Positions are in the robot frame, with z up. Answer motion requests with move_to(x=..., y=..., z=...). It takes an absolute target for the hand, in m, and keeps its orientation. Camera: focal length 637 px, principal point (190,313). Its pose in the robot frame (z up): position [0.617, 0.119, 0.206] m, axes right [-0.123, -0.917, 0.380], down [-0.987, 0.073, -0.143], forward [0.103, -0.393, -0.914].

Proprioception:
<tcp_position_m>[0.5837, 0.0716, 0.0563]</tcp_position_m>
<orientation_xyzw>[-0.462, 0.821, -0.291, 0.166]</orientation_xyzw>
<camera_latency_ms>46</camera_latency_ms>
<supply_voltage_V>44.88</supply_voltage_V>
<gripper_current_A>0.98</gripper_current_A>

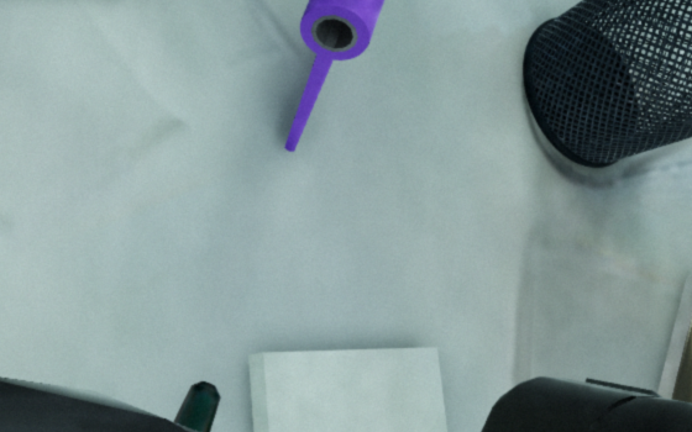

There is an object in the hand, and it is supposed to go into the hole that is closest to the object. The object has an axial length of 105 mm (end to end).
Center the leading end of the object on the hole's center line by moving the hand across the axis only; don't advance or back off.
move_to(x=0.5856, y=0.0749, z=0.0614)
